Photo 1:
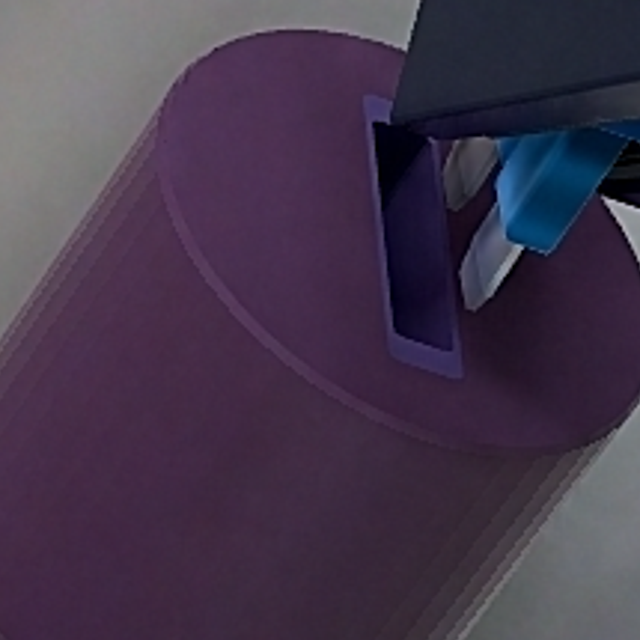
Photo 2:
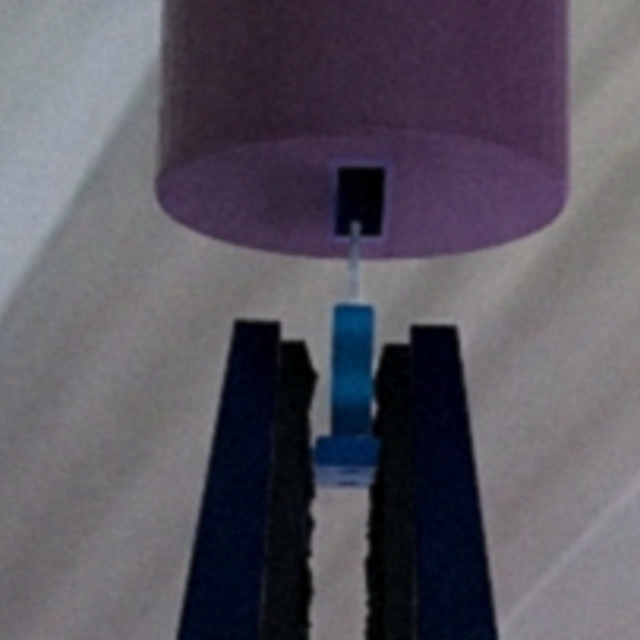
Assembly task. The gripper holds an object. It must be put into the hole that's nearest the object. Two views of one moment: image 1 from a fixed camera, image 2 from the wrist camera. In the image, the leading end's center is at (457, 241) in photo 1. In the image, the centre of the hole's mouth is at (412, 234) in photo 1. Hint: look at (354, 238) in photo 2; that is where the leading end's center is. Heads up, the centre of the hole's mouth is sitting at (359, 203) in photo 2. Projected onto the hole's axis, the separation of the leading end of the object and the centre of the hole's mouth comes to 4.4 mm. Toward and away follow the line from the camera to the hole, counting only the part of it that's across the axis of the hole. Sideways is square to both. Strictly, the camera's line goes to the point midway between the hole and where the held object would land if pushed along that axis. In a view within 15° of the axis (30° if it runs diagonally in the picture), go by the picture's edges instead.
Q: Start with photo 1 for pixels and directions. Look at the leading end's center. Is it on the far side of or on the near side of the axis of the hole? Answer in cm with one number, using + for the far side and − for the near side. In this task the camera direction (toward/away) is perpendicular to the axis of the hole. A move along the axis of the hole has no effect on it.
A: -0.39

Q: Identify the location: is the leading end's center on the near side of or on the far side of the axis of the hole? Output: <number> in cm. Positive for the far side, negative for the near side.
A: -0.39

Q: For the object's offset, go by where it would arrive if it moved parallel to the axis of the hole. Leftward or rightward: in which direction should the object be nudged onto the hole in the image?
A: Leftward

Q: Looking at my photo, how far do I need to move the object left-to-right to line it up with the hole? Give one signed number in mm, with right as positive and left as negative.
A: -2.4 mm

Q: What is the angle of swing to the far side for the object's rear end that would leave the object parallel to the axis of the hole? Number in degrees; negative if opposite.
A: -4.8

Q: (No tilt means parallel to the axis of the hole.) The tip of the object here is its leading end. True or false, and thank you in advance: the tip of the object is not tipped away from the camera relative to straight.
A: True

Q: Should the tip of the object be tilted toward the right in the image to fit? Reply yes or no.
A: no

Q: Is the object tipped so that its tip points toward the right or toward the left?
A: Its tip points toward the right.

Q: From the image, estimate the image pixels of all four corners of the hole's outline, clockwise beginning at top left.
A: (372, 118), (431, 138), (454, 353), (393, 334)

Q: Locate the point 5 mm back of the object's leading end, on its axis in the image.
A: (497, 180)

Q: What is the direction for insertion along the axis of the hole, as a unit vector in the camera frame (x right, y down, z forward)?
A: [-0.49, 0.67, 0.56]

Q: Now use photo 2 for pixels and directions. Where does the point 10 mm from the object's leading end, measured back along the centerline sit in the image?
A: (351, 364)

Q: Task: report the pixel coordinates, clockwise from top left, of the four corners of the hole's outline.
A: (334, 166), (386, 167), (381, 236), (334, 235)

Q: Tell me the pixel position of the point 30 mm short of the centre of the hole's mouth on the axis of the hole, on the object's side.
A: (350, 570)

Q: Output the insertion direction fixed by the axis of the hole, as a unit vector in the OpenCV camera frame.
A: [0.05, -0.97, 0.23]

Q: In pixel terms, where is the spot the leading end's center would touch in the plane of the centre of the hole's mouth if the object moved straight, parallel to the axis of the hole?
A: (355, 185)

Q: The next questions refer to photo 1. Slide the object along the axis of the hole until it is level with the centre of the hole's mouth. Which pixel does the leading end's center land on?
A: (423, 290)
